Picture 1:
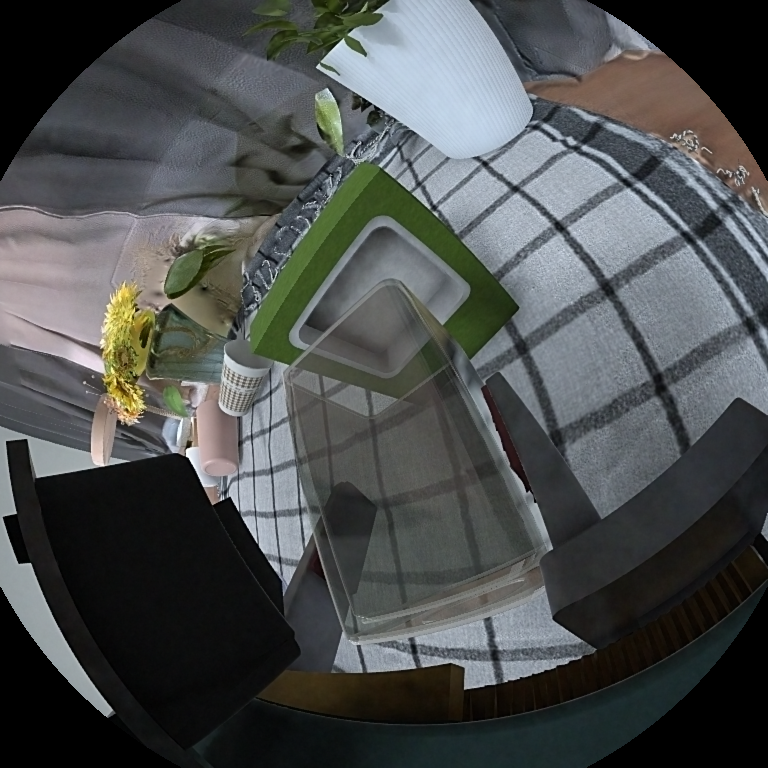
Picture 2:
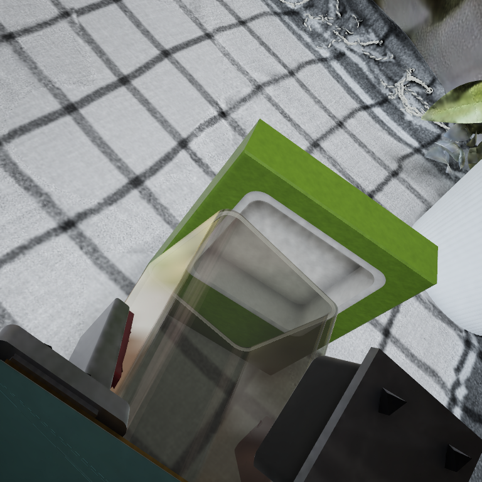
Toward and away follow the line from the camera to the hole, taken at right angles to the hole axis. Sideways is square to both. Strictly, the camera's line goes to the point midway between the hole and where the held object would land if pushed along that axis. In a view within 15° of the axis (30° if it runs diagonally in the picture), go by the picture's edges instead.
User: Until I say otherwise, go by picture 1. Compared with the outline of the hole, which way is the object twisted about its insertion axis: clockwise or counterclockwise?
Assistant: It's twisted clockwise.
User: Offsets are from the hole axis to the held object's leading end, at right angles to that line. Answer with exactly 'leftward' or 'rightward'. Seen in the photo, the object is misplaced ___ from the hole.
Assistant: leftward
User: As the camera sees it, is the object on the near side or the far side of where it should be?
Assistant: the far side
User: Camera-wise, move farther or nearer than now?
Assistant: Nearer
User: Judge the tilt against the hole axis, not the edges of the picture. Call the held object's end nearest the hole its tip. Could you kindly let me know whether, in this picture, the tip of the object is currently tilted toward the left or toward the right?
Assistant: The tip is tilted toward the right.
